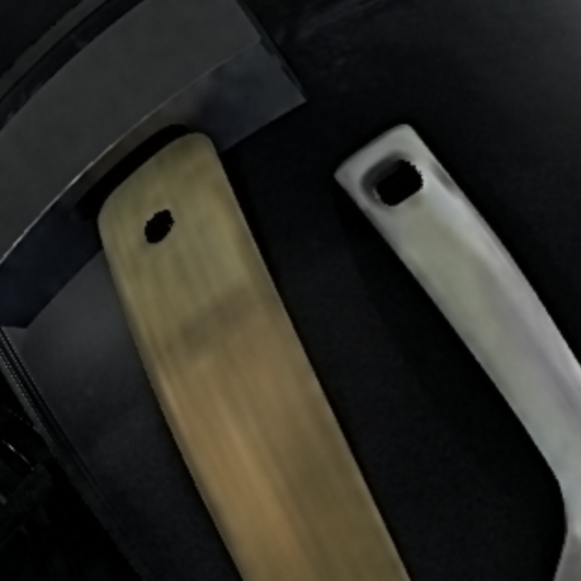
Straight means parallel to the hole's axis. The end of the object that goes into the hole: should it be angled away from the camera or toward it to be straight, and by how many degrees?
Toward the camera, 4°

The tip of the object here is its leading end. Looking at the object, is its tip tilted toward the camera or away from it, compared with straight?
away

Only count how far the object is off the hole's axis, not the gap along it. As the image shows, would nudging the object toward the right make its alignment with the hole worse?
Yes
